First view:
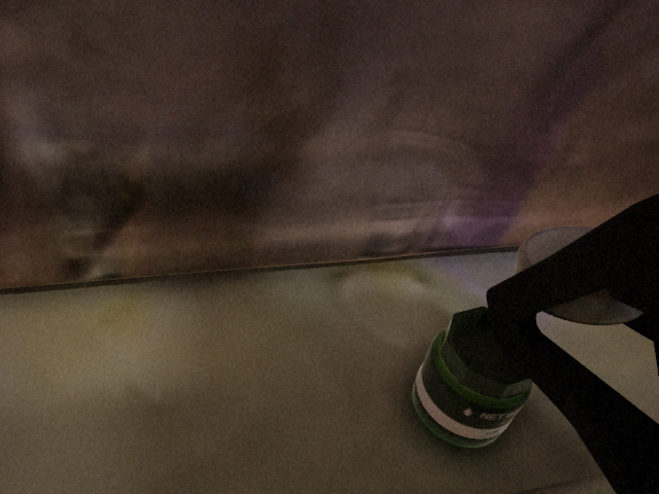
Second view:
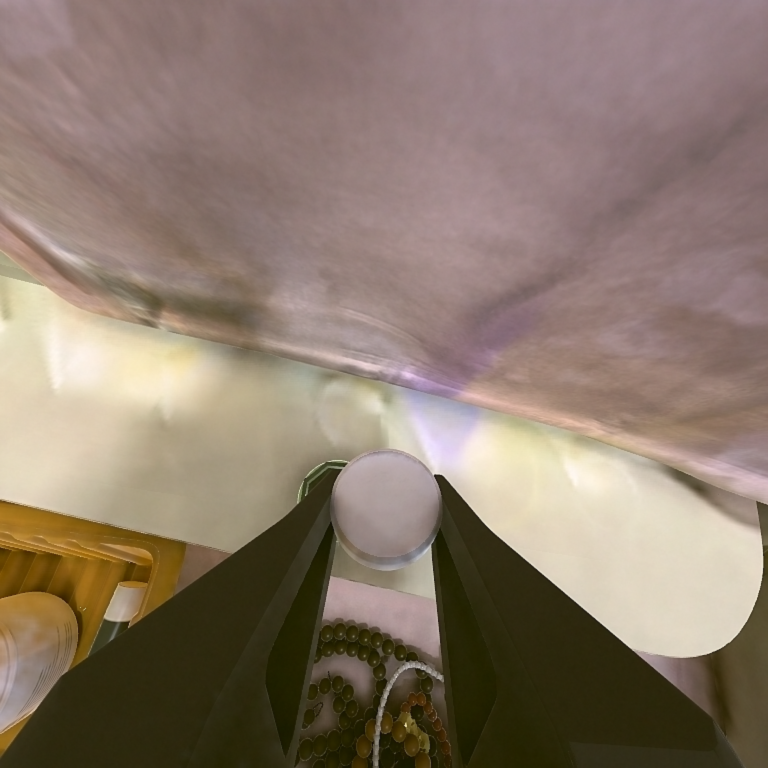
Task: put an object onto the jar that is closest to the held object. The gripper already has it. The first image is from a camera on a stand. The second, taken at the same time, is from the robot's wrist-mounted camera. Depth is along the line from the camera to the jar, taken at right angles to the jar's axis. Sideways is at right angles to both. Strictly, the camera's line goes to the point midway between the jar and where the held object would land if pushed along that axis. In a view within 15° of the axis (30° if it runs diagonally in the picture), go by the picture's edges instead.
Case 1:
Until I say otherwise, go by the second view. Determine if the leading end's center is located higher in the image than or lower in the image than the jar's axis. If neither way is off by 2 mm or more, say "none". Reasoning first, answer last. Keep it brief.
Leading end at (385, 509), jar at (336, 497)
Gap along the axis ≈ 21.0 mm
Pushed straight on, it lands at (377, 510)
Its miss has a component of 12.8 px down in the image
Scale that way ≈ 2.98 px/mm
Offset = 12.8 / 2.98 = 4.3 mm
So: Lower
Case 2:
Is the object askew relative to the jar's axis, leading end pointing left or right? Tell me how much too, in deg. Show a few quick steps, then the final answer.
Leading end at (385, 509)
10 mm back along its center line: (386, 497)
If it were straight, that would be at (390, 508)
The difference has a component of 3.3 px left
At about 3.64 px/mm, that's 3.3 / 3.64 = 0.9 mm
Its back end leans asin(0.9 / 10) = 5° that way, so its leading end points right
So: Right, 5°
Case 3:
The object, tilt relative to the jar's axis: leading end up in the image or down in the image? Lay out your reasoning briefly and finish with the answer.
Leading end at (385, 509)
10 mm back along its center line: (386, 497)
If it were straight, that would be at (390, 508)
The difference has a component of 11.1 px up in the image
At about 3.92 px/mm, that's 11.1 / 3.92 = 2.8 mm
Its back end leans asin(2.8 / 10) = 16° that way, so its leading end points down in the image
So: Down
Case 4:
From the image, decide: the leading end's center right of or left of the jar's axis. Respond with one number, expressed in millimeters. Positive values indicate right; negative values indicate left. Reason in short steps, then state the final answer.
Leading end at (385, 509), jar at (336, 497)
Gap along the axis ≈ 21.0 mm
Pushed straight on, it lands at (377, 510)
Its miss has a component of 41.9 px right
Scale that way ≈ 2.8 px/mm
Offset = 41.9 / 2.8 = 15.0 mm
So: 15.0
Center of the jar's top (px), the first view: (494, 343)
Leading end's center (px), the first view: (579, 287)
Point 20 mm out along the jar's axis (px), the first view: (524, 292)
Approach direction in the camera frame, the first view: [-0.18, 0.73, 0.66]
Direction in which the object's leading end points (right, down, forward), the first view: [0.04, 0.86, 0.50]
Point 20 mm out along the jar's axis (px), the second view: (335, 494)
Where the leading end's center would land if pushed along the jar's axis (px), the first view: (544, 339)
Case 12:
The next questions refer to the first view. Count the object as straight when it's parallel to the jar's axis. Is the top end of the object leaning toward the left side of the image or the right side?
Left side
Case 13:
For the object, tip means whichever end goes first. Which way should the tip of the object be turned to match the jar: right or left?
Left
